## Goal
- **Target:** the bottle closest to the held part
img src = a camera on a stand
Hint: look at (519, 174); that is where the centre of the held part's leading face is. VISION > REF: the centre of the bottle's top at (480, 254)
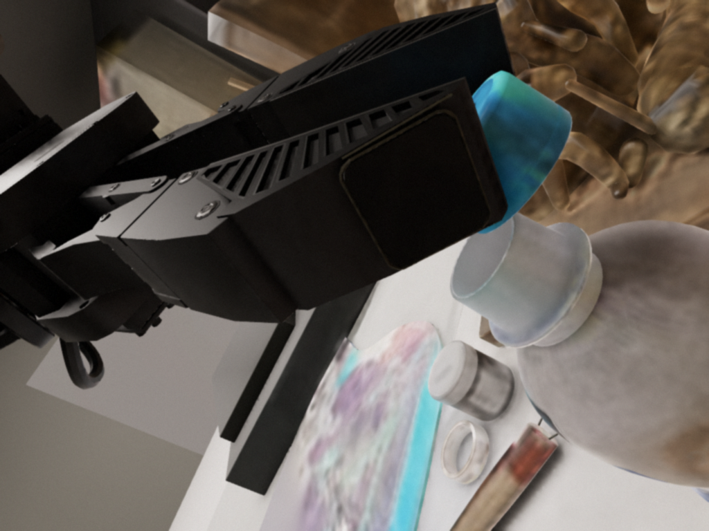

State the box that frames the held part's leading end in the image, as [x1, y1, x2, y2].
[475, 111, 573, 234]
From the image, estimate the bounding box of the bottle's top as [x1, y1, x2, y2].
[449, 207, 517, 301]
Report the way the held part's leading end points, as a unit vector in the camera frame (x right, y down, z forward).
[0.85, 0.52, 0.11]
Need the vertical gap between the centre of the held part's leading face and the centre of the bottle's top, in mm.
4.2 mm
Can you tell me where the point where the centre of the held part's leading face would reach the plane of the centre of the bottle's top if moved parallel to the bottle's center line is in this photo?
(534, 184)
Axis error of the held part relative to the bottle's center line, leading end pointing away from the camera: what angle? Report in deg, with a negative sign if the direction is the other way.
-6
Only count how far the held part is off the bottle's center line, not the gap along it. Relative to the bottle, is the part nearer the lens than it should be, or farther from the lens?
Nearer
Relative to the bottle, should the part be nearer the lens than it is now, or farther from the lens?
Farther
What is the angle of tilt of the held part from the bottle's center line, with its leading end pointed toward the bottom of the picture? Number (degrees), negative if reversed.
2
